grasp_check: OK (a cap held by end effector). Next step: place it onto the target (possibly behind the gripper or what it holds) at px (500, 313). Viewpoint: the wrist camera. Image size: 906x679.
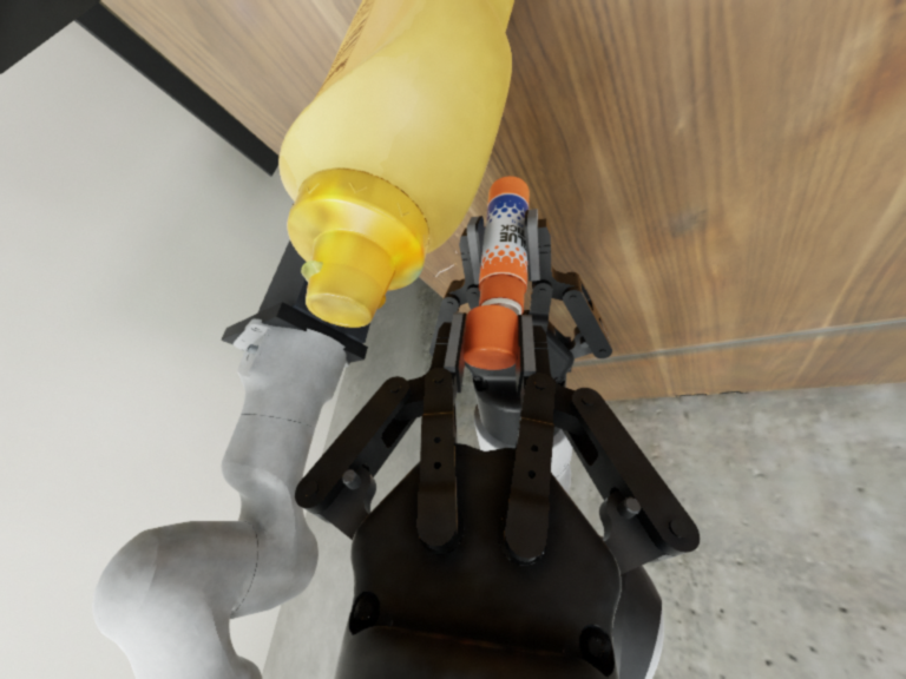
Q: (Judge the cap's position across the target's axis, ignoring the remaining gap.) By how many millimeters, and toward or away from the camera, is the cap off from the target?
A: 4.7 mm toward the camera.
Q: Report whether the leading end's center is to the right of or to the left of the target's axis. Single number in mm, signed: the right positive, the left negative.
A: -4.6
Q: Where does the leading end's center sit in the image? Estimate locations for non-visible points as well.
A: (492, 318)
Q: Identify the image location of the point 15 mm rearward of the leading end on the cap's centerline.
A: (490, 343)
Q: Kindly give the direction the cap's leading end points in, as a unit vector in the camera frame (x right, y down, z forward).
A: [0.10, -0.89, 0.43]
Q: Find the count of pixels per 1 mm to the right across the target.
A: 1.8
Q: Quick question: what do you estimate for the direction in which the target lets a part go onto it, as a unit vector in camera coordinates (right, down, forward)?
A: [0.11, -0.89, 0.44]
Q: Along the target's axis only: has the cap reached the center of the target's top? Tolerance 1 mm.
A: No
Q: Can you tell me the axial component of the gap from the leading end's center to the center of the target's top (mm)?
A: 6.2
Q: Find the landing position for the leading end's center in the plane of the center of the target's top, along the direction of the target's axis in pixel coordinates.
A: (492, 308)
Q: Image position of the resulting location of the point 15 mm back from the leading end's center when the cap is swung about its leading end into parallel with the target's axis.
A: (490, 343)
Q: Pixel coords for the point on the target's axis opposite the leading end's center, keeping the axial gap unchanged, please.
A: (500, 323)
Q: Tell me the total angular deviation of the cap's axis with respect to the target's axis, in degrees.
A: 1
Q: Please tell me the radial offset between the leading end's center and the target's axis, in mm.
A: 6.6
